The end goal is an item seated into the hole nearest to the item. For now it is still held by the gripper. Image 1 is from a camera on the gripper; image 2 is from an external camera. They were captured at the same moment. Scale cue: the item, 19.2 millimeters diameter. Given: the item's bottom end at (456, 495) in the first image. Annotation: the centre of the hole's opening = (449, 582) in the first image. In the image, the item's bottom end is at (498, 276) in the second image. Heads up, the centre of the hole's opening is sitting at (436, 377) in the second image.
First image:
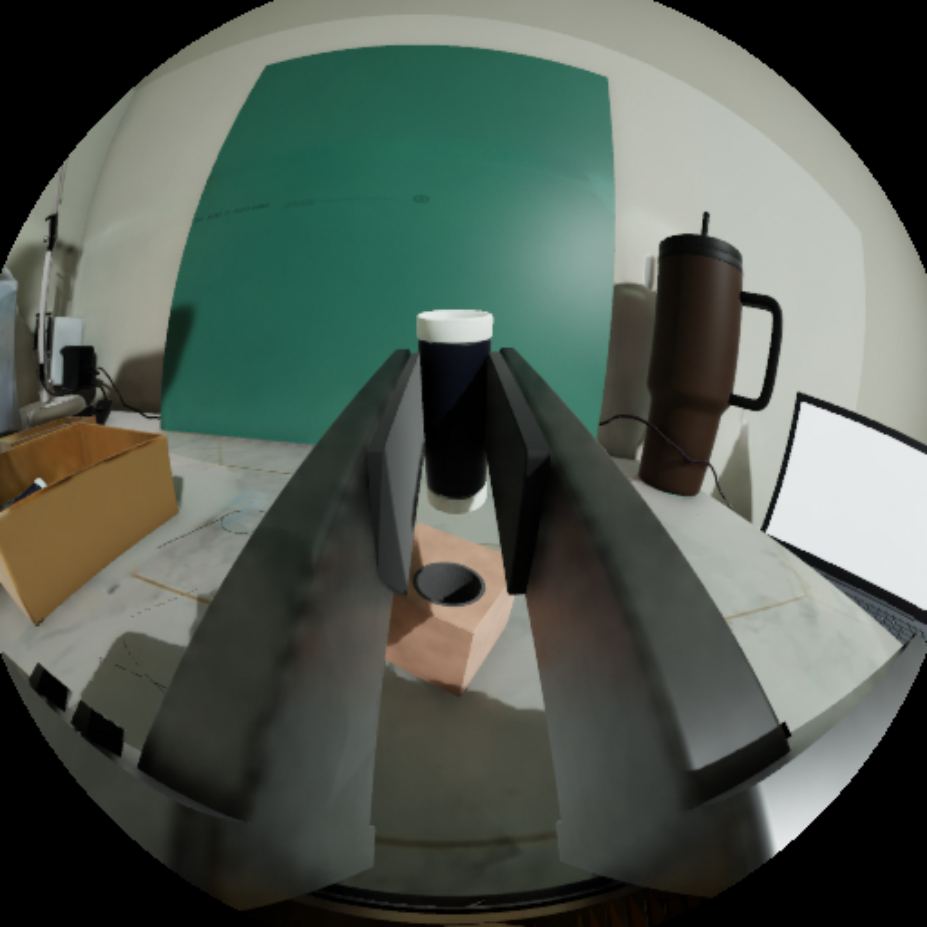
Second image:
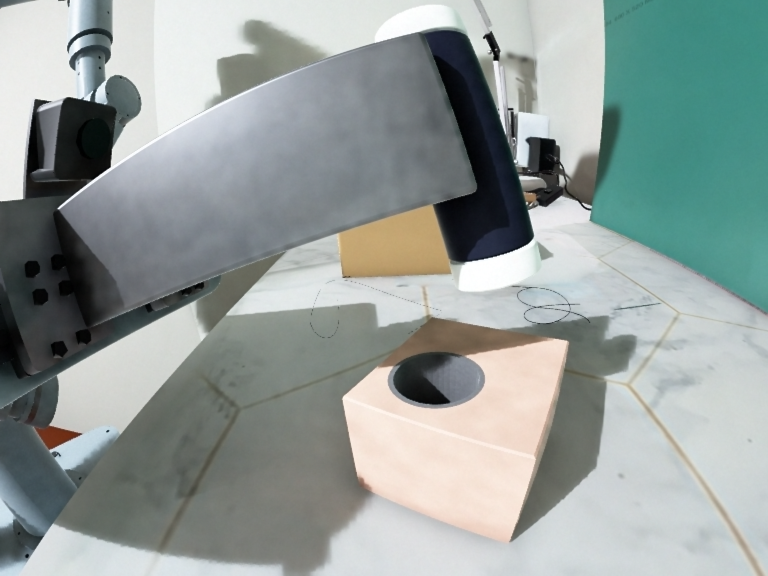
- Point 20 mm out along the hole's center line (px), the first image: (456, 529)
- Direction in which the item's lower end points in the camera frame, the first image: [0.00, 0.85, 0.53]
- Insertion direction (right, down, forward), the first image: [-0.13, 0.94, 0.31]
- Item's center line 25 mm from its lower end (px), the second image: (466, 161)
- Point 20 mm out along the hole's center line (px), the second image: (435, 300)
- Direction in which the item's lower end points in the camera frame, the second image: [0.30, 0.93, 0.20]
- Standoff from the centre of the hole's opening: 24.7 mm
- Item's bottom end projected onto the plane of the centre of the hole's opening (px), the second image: (493, 372)
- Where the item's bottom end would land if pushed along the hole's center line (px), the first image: (448, 558)

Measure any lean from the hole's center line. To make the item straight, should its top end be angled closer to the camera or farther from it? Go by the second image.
It should be angled closer to the camera.

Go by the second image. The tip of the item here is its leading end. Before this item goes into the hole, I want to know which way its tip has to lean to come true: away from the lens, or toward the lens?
Away from the lens
